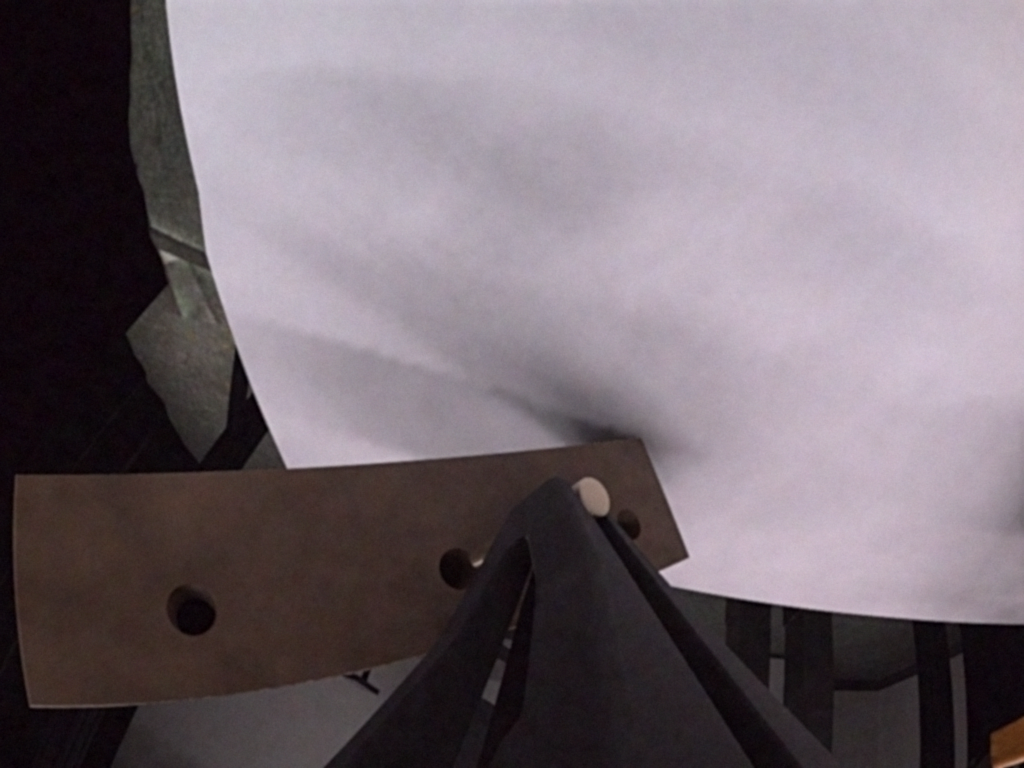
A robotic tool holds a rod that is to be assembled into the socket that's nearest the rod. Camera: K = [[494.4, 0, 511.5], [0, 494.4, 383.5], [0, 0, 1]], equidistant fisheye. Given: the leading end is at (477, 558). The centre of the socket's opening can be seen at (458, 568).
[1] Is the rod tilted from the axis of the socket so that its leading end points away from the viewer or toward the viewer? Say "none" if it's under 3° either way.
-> toward
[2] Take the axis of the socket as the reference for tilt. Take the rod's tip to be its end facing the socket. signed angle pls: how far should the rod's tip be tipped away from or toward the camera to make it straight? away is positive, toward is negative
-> +6°
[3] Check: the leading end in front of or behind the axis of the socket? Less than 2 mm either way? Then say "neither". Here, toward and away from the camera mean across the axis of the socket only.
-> neither
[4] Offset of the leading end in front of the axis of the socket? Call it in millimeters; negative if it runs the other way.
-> -0.4
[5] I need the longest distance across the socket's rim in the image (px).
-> 43
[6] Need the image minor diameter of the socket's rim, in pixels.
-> 37
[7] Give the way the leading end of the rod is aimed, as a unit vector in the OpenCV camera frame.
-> [-0.59, 0.53, 0.61]
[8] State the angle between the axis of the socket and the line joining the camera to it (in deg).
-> 29
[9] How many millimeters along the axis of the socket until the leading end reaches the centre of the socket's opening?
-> 10.1 mm
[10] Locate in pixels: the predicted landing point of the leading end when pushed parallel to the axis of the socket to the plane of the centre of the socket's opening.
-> (459, 567)
